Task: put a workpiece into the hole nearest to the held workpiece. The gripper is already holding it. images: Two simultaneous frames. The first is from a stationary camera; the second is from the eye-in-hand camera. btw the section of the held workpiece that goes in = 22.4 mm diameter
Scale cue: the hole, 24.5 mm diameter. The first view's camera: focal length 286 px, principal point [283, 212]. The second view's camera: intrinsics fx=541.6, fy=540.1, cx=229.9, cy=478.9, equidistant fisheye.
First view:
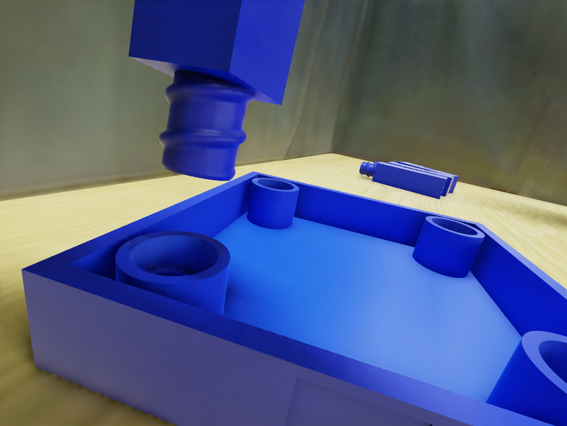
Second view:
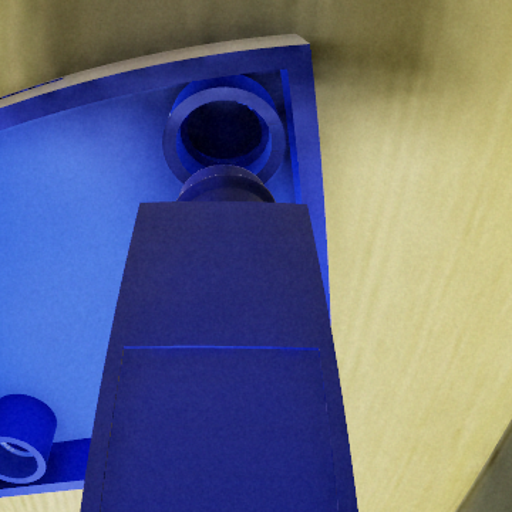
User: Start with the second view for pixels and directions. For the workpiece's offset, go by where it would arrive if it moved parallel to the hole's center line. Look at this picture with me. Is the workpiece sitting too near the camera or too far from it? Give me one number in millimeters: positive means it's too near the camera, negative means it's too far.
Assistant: -7.0 mm

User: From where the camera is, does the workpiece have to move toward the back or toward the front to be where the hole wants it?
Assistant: front

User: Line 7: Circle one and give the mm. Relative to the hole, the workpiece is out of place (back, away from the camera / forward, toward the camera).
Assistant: Back, away from the camera, 7.0 mm

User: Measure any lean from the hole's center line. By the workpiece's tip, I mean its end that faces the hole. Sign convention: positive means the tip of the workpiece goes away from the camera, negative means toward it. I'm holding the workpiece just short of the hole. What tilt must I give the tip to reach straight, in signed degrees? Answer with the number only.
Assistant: 8

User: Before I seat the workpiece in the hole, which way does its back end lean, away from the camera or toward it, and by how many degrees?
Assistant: Away from the camera, by 8 degrees.

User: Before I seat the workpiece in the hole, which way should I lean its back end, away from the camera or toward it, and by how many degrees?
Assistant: Toward the camera, by 8 degrees.
